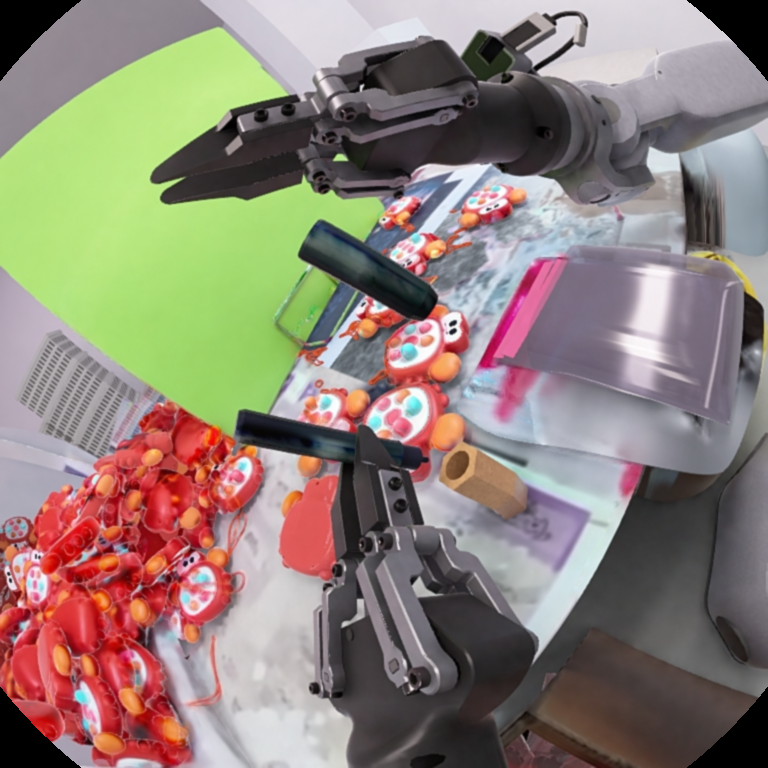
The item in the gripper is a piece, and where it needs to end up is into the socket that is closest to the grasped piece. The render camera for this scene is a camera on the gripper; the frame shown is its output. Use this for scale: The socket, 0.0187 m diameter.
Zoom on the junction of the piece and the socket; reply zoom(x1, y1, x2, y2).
zoom(290, 350, 480, 540)
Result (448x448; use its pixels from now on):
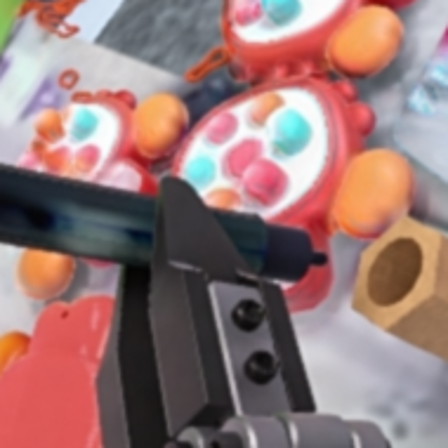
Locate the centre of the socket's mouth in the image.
(394, 271)
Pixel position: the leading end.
(326, 259)
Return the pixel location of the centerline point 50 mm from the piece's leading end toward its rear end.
(126, 227)
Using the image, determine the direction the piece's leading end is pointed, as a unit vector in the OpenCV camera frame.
[0.87, 0.24, 0.44]
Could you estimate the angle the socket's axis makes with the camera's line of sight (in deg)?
50°
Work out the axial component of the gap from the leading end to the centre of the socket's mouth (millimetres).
19.2 mm
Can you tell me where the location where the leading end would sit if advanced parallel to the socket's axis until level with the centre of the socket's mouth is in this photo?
(382, 289)
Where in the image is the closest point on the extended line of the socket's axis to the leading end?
(339, 240)
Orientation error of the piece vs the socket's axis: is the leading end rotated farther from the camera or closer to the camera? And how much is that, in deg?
Farther, 2°
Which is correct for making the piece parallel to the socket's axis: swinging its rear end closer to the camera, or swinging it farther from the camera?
Farther
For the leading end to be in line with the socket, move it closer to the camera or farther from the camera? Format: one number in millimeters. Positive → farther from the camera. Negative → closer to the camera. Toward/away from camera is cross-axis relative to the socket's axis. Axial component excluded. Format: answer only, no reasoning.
-0.5
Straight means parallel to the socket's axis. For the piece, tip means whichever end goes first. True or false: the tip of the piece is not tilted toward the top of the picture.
False
